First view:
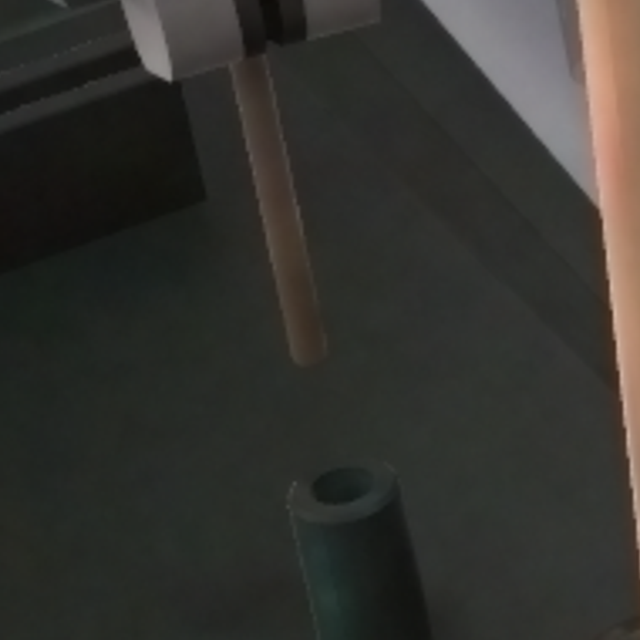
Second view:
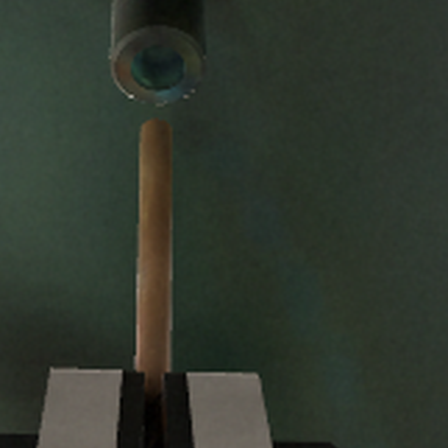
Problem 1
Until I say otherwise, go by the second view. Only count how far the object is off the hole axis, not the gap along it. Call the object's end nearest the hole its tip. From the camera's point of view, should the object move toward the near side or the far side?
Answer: Toward the far side.
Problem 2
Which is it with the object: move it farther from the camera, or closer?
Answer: Move it farther from the camera, 1.6 mm.
